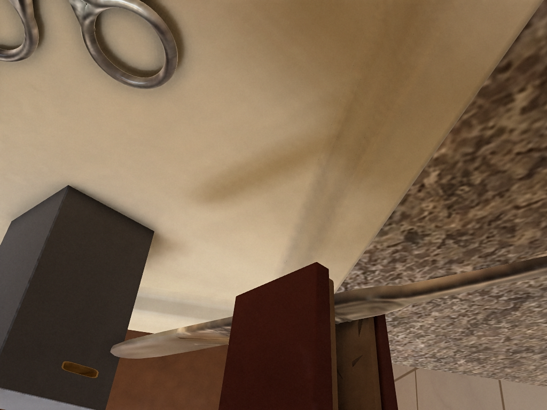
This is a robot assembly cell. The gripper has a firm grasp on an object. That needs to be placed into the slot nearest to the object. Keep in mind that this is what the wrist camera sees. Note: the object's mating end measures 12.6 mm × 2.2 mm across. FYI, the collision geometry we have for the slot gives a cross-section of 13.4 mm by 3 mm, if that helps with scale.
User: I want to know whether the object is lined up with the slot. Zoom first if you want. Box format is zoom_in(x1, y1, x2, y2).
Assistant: zoom_in(10, 190, 230, 410)
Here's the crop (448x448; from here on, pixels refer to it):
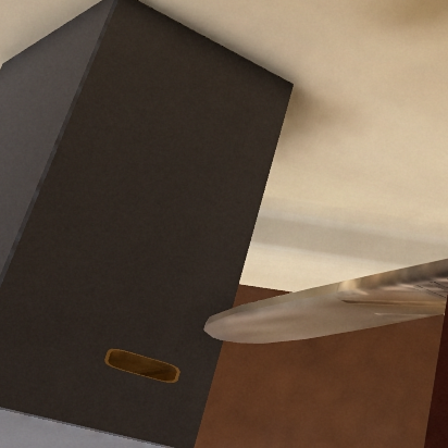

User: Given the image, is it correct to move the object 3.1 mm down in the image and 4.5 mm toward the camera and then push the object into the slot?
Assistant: Not yet. That move goes the wrong way. Tilt the object's rear end 3° away from the camera, pivoting on its leading end. Move the object 3.1 mm down in the image and 4.5 mm away from the camera. Then push it straight in.

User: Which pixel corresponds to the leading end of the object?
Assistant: (217,333)

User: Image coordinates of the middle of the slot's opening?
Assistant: (143,366)

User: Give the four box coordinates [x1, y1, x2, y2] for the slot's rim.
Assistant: [108, 350, 176, 381]

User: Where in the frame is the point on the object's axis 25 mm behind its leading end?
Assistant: (306,315)

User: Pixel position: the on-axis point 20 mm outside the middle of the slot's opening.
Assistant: (203,356)

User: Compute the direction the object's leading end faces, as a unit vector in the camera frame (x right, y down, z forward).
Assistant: [-0.71, 0.30, 0.63]

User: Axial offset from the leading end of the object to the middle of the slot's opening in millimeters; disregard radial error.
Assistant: 31.9 mm

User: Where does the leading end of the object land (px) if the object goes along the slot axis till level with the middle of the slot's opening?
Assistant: (118,352)

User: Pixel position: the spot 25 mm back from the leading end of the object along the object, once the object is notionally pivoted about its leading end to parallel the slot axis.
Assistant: (314,316)

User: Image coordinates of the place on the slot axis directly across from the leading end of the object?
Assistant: (244,349)

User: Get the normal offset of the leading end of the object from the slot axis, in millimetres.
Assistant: 5.5
